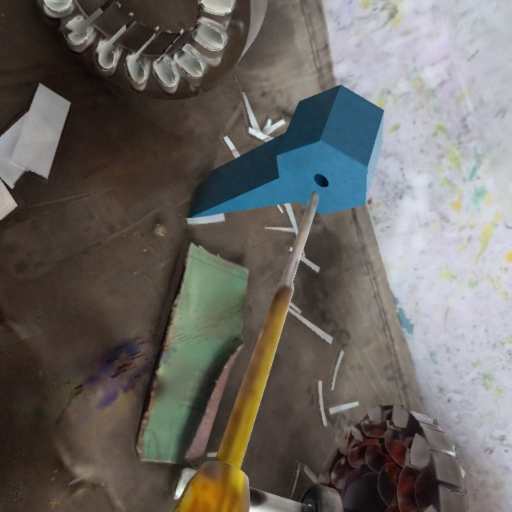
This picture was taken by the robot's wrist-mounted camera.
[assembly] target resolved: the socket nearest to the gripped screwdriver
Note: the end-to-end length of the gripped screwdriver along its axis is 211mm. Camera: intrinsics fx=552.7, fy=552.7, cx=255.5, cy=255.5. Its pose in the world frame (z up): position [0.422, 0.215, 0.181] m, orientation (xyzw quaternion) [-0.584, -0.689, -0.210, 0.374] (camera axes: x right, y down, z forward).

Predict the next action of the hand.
Swing the gripped screwdriver's tail end 9.3° to the far side, pivoting on its leading end. Move the gripped screwdriver 7.5 mm to the far side. Then slide it straight in.

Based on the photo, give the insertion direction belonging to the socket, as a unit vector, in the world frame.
[-0.91, 0.43, 0.00]

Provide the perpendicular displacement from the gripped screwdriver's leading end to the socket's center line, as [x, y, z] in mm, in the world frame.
[2.3, 4.9, -5.1]

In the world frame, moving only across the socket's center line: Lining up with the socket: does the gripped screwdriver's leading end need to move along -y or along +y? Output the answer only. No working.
+y

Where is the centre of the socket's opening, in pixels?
(321, 180)

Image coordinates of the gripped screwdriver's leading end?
(316, 193)

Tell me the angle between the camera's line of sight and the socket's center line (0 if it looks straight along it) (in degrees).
46.8

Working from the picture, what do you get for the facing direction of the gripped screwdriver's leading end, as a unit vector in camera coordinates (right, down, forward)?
[0.27, -0.68, 0.68]

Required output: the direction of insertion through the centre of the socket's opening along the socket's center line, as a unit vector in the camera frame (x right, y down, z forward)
[0.31, -0.77, 0.55]

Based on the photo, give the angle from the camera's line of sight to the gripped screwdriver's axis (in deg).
38.9

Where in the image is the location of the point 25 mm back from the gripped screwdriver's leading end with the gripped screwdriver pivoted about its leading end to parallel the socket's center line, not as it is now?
(298, 243)

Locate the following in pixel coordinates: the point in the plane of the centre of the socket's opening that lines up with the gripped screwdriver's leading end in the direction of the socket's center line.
(325, 167)
